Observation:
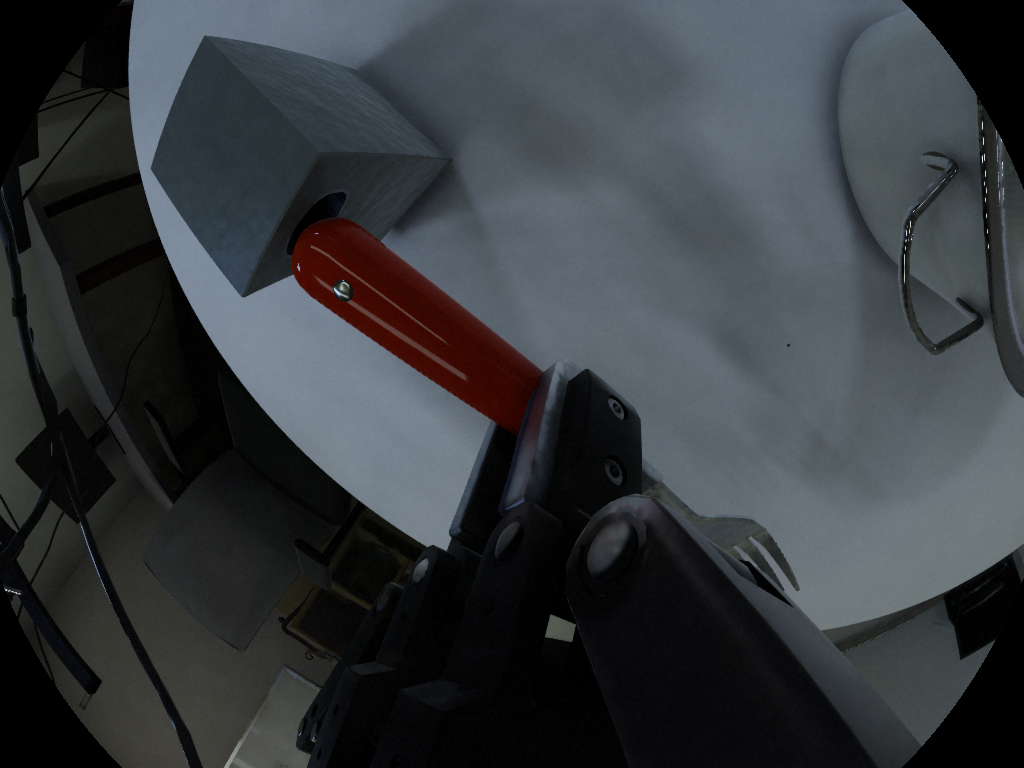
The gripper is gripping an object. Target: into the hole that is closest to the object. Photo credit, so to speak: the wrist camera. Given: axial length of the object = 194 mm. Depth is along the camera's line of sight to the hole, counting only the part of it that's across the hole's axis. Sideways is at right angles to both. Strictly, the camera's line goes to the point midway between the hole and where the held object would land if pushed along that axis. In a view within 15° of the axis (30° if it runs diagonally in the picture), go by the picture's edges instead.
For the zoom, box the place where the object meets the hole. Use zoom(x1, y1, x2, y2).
zoom(150, 170, 490, 510)
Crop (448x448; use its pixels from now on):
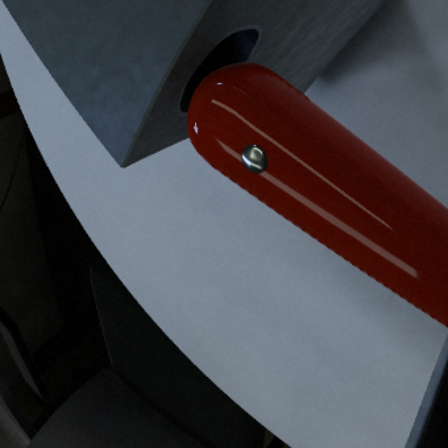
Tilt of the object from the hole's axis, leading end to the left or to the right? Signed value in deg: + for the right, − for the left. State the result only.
-11
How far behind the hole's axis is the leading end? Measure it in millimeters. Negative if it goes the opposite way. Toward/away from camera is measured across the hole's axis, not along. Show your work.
Leading end at (200, 89), hole at (218, 71)
Gap along the axis ≈ 3.1 mm
Pushed straight in, it lands at (190, 77)
Its miss has a component of 14.5 px toward the viewer
Scale that way ≈ 2.24 px/mm
Offset = 14.5 / 2.24 = 6.5 mm
So: -6.5
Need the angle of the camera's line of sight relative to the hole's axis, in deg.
67
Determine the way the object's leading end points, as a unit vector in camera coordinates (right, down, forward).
[-0.78, -0.57, -0.26]
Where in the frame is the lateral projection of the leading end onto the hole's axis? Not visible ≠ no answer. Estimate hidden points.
(228, 82)
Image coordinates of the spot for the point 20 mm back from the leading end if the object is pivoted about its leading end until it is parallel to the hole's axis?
(277, 174)
